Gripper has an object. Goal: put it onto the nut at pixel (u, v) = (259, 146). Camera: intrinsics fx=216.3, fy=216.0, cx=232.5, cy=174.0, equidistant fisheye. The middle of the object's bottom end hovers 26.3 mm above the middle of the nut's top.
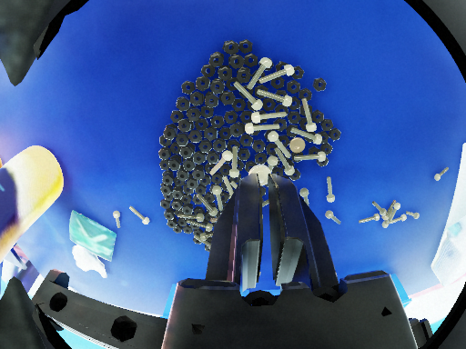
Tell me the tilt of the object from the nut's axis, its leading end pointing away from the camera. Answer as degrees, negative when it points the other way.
1

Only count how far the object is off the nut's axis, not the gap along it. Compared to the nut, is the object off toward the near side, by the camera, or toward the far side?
Toward the far side, 5.0 mm.

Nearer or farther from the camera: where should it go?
nearer
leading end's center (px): [260, 174]
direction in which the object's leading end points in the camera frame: [0.05, -0.46, 0.89]
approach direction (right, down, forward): [0.04, -0.47, 0.88]
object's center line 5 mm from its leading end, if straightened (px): [260, 179]
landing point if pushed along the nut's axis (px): [256, 154]
